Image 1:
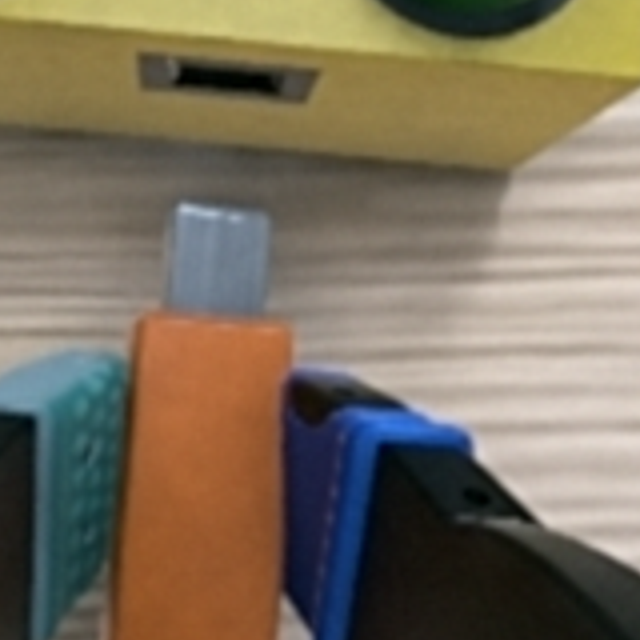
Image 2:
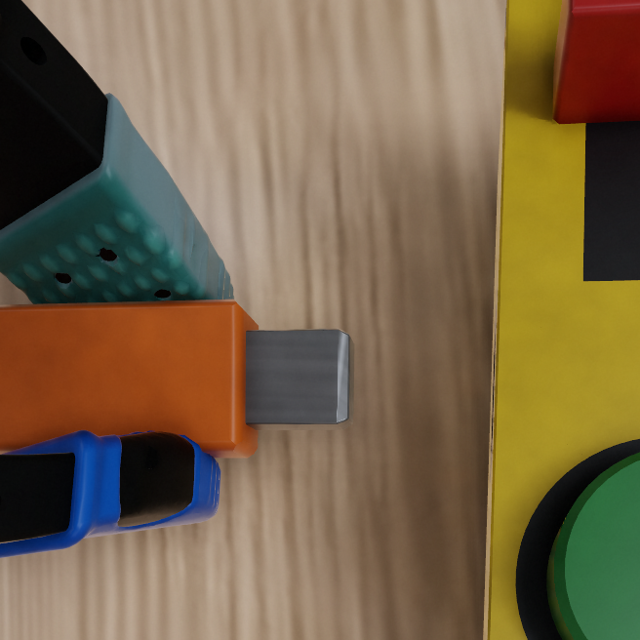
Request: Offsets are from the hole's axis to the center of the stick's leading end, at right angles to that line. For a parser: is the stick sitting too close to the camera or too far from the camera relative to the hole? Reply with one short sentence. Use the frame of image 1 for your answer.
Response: It is too close to the camera.
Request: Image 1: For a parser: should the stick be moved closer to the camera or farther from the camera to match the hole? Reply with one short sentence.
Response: It should be moved farther from the camera.
